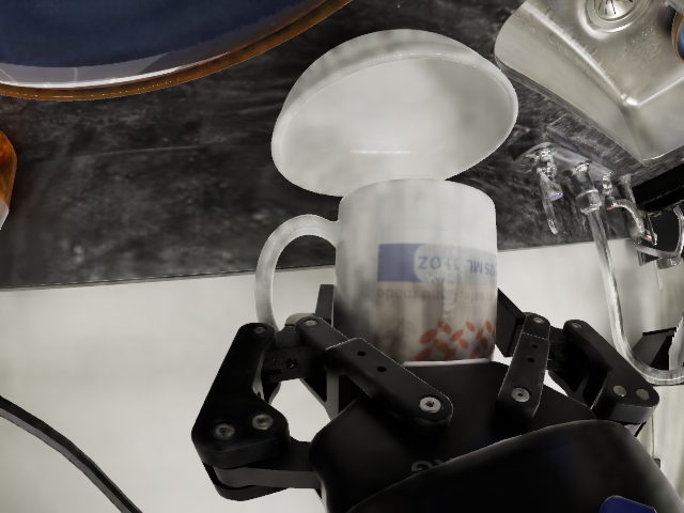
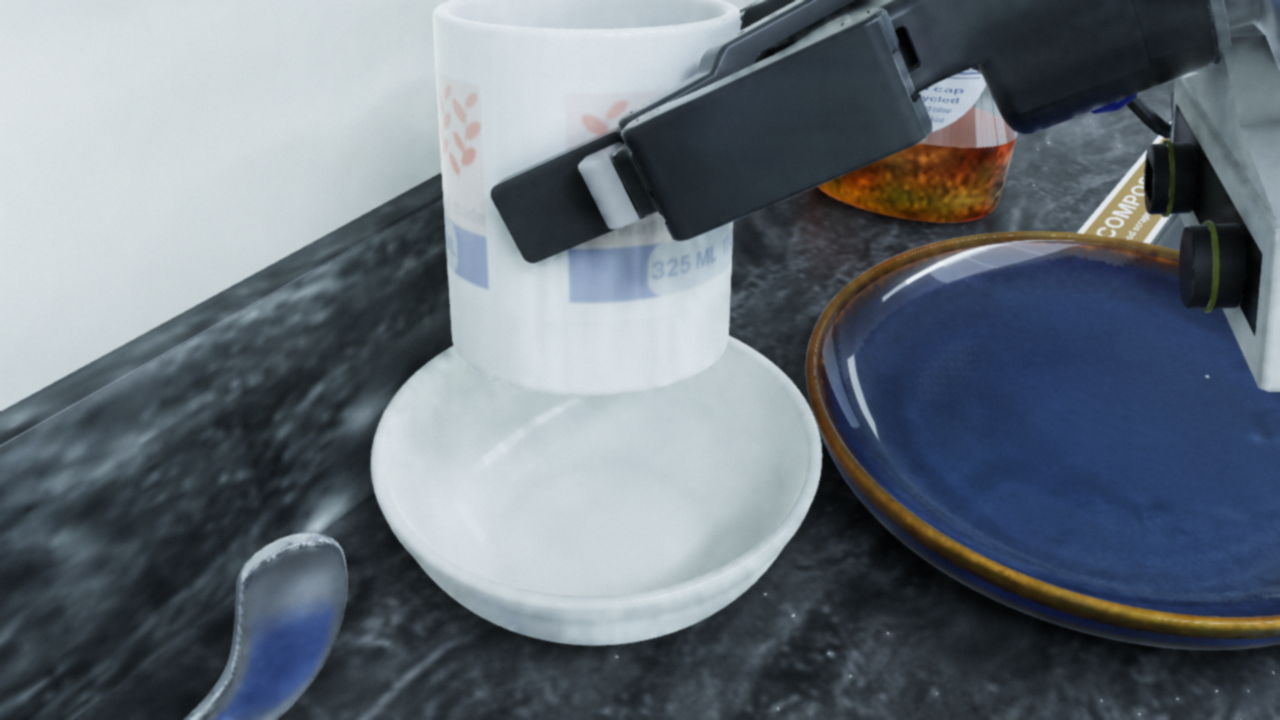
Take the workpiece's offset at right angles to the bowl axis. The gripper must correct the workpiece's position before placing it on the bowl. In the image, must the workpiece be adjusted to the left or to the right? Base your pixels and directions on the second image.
To the right

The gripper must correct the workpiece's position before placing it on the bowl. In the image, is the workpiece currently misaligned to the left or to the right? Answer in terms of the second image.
To the left

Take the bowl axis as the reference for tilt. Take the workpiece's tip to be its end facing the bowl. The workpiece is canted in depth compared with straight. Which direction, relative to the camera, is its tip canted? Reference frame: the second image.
Toward the camera

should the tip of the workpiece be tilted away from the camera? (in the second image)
yes

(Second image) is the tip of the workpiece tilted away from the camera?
no
